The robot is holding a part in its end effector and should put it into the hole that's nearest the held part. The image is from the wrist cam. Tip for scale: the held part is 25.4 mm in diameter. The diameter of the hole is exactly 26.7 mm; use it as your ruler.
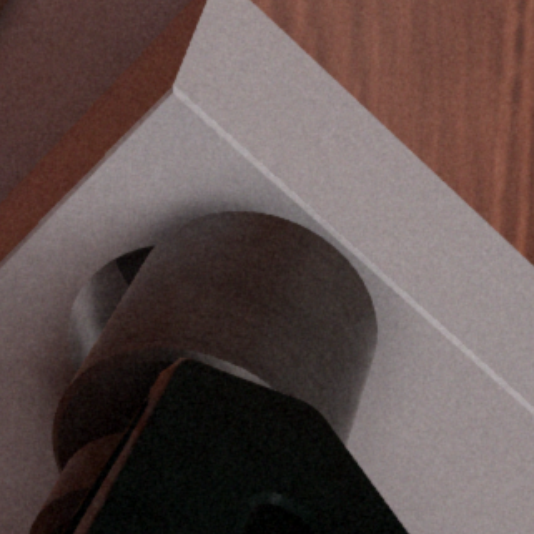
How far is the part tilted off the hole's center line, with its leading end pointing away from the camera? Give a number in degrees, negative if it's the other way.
-2
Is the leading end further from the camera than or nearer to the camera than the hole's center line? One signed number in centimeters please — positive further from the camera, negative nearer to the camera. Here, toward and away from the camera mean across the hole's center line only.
-1.0
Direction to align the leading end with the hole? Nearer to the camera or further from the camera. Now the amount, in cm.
further, 1.0 cm
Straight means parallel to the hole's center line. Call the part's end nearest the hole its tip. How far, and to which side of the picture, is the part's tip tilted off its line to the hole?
7° to the right
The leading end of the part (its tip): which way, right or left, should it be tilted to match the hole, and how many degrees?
Left, 7°
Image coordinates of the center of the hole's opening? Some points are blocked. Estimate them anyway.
(185, 349)
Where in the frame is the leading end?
(255, 317)
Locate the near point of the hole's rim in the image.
(208, 247)
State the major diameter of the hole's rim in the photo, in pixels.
242 px
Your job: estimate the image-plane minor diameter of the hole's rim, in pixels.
198 px
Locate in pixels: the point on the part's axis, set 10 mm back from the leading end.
(230, 371)
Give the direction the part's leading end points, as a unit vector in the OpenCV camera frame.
[0.28, -0.55, 0.78]
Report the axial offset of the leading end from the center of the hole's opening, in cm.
0.6 cm
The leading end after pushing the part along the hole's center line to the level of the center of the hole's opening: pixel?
(261, 288)
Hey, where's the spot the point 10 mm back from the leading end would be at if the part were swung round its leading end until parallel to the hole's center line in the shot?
(244, 372)
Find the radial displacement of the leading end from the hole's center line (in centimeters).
1.2 cm
